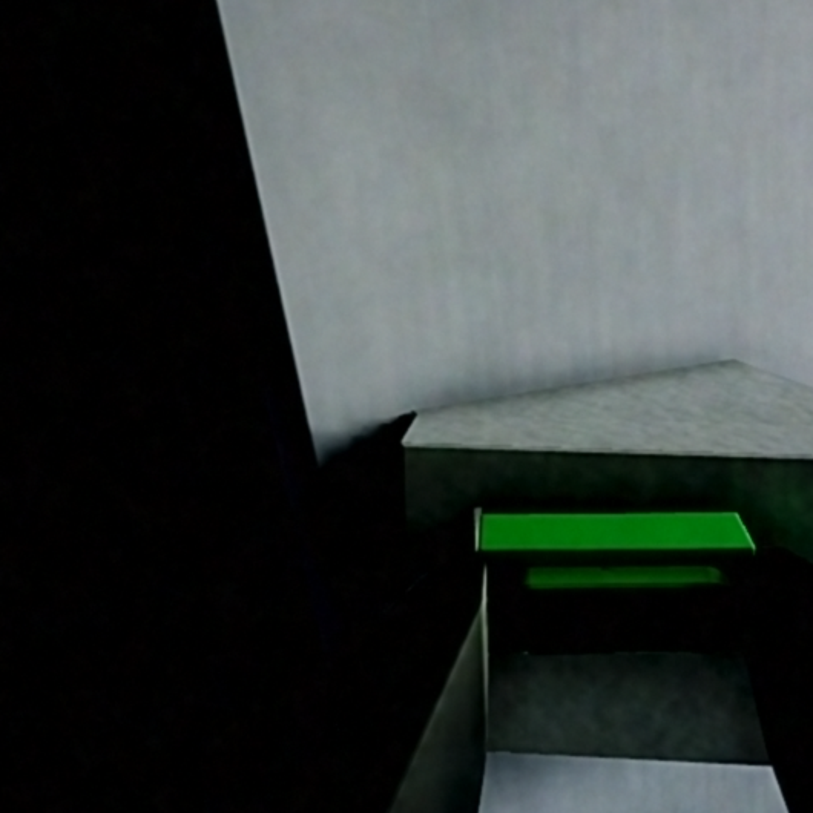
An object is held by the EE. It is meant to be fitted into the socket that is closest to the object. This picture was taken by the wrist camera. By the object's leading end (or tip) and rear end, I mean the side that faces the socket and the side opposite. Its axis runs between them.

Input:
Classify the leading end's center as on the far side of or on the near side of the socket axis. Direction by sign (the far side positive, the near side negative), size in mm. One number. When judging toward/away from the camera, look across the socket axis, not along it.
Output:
-5
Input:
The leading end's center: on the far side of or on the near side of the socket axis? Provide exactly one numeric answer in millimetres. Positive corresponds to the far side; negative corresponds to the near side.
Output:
-5
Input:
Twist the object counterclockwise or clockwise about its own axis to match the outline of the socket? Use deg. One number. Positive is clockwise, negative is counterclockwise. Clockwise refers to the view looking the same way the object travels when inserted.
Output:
1
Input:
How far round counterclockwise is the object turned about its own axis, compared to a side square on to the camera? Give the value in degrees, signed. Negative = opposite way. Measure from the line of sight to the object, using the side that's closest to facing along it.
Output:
-11
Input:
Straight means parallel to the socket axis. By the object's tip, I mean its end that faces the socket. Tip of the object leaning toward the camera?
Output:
Yes
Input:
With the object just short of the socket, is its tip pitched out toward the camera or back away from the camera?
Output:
Out toward the camera
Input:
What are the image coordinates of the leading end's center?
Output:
(609,561)
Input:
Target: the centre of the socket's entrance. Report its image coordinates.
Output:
(611,579)
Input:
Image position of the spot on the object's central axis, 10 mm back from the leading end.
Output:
(618,610)
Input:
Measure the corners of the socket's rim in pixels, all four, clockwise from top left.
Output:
(474,507), (756,517), (747,650), (474,638)
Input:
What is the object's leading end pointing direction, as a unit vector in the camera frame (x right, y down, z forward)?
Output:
[-0.01, -0.33, 0.94]
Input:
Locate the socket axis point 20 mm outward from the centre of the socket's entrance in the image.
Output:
(615,665)
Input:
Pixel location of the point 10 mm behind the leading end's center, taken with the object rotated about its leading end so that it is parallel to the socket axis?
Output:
(610,602)
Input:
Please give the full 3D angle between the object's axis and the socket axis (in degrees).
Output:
7
